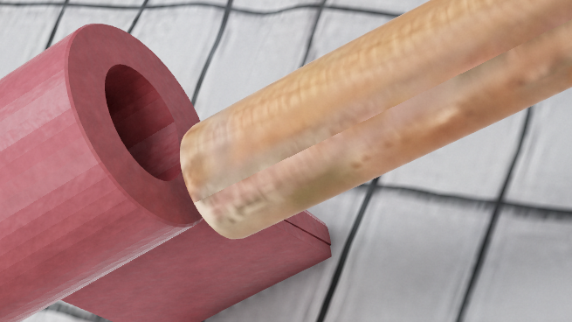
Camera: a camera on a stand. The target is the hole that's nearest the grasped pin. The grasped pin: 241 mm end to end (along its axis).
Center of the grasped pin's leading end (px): (211, 185)
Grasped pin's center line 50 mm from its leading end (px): (410, 86)
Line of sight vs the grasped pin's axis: 61.4 deg
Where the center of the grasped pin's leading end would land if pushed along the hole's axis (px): (181, 202)
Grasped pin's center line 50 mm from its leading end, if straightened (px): (405, 75)
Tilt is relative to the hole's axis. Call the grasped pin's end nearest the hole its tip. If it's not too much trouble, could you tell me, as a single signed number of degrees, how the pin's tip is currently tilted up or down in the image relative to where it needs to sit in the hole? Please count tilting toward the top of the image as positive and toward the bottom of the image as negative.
+2.6°
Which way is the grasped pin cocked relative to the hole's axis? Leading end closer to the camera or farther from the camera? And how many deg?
Farther, 1.1 deg
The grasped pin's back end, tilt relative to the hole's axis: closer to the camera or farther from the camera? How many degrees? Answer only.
Closer, 1.1 deg
